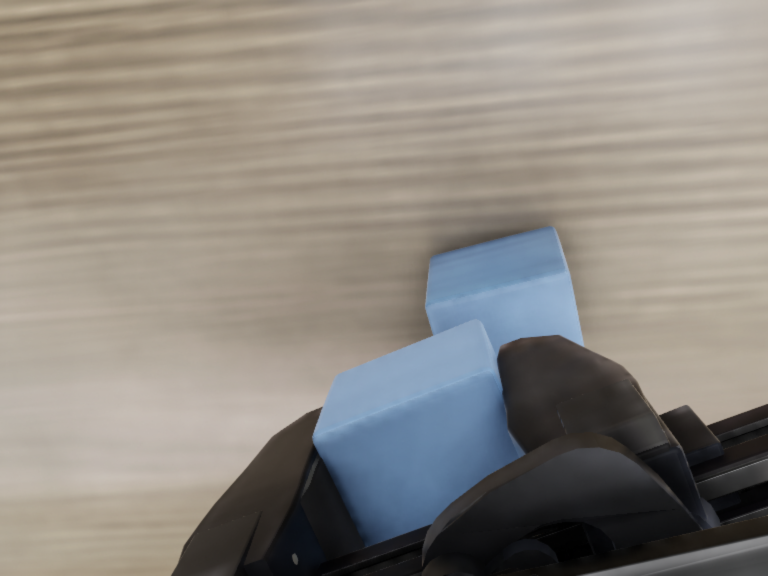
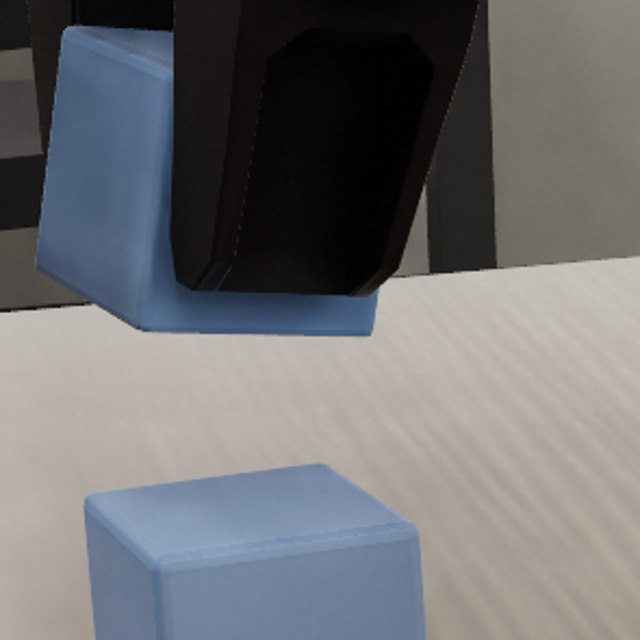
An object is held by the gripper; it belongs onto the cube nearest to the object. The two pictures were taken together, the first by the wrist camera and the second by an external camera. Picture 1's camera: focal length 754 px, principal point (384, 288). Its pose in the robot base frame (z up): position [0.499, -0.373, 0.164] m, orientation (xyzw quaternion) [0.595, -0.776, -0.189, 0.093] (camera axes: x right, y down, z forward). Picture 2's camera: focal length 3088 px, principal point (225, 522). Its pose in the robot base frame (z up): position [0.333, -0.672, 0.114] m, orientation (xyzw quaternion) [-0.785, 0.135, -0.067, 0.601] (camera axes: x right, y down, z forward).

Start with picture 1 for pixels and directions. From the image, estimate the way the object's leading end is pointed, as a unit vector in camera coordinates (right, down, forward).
[0.07, -0.23, 0.97]
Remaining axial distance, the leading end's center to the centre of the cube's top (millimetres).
19.4 mm
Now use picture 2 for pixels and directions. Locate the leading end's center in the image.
(201, 301)
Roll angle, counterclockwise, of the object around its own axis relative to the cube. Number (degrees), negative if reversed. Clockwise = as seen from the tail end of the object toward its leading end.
9.0
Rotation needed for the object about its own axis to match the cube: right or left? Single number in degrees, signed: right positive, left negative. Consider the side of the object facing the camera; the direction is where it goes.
-9.0
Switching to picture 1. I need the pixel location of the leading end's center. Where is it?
(435, 413)
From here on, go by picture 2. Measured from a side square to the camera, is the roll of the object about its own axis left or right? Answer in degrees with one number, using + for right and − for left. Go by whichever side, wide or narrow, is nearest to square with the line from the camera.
27.1
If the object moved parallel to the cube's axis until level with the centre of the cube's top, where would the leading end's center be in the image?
(211, 472)
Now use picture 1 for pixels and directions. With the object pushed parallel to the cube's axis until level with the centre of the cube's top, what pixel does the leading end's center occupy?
(436, 362)
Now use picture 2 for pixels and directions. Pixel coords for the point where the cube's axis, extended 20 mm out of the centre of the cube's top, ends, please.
(234, 322)
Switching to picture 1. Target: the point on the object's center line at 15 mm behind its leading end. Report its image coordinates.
(434, 449)
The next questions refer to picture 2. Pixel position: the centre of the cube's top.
(245, 505)
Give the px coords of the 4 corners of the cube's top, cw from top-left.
(79, 491), (329, 458), (421, 521), (152, 559)
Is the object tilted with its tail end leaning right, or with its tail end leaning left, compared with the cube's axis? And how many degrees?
10.7° right
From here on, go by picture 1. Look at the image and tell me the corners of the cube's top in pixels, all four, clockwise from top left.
(422, 303), (569, 270), (595, 395), (457, 422)
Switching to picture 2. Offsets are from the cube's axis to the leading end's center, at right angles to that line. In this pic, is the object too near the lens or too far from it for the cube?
Too far
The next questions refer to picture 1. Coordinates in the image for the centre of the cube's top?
(510, 350)
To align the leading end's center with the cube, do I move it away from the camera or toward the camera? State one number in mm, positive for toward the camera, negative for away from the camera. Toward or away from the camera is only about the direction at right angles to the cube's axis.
2.0
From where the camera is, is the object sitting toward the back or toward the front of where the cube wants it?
back
